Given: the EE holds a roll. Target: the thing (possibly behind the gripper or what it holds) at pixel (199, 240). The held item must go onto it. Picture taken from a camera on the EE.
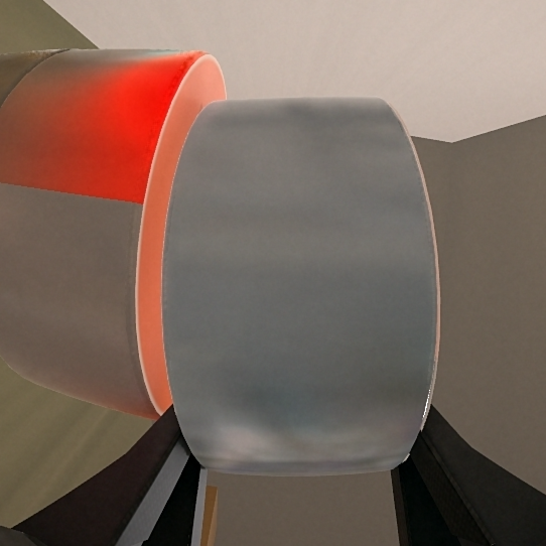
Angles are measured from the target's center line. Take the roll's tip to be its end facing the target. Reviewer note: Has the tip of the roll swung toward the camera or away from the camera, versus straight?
The tip has swung 6° away from the camera.

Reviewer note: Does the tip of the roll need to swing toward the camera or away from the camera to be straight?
The tip needs to swing 6° toward the camera.

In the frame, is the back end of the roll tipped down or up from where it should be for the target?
up

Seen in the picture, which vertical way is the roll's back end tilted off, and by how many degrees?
Up, 6°

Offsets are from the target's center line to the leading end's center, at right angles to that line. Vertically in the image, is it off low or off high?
Low

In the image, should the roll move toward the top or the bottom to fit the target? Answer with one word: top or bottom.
top
